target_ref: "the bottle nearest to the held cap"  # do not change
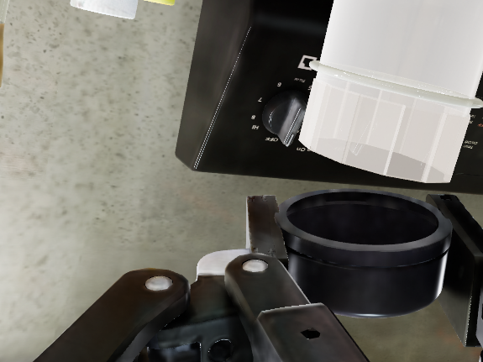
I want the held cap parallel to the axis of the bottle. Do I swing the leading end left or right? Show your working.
Leading end at x=361, y=215
10 mm back along its center line: x=359, y=253
If it were straight, that would be at x=350, y=253
The difference has a component of 8.3 px right
At about 4.23 px/mm, that's 8.3 / 4.23 = 2.0 mm
Its back end leans asin(2.0 / 10) = 12° that way, so its leading end points left
Answer: Right
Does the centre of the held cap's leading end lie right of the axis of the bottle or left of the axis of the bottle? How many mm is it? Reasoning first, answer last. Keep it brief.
Leading end at x=361, y=215, bottle at x=374, y=157
Gap along the axis ≈ 14.1 mm
Pushed straight on, it lands at x=377, y=158
Its miss has a component of 3.1 px right
Scale that way ≈ 4.42 px/mm
Offset = 3.1 / 4.42 = 0.7 mm
Answer: 0.7 mm right
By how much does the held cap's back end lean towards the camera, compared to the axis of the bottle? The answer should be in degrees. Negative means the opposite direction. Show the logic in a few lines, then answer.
Leading end at x=361, y=215
10 mm back along its center line: x=359, y=253
If it were straight, that would be at x=350, y=253
The difference has a component of 1.4 px away from the camera
At about 1.3 px/mm, that's 1.4 / 1.3 = 1.1 mm
Its back end leans asin(1.1 / 10) = 6° that way, so its leading end points towards the camera
Answer: -6
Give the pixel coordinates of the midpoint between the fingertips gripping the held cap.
x=346, y=229
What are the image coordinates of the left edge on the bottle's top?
x=300, y=138
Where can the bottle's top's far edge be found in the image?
x=377, y=146
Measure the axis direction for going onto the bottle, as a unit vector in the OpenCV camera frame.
[0.21, -0.94, -0.26]
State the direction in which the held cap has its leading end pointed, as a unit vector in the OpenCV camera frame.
[0.00, -0.95, -0.32]
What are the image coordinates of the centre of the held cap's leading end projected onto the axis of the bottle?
x=358, y=214
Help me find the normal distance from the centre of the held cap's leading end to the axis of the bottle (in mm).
0.9
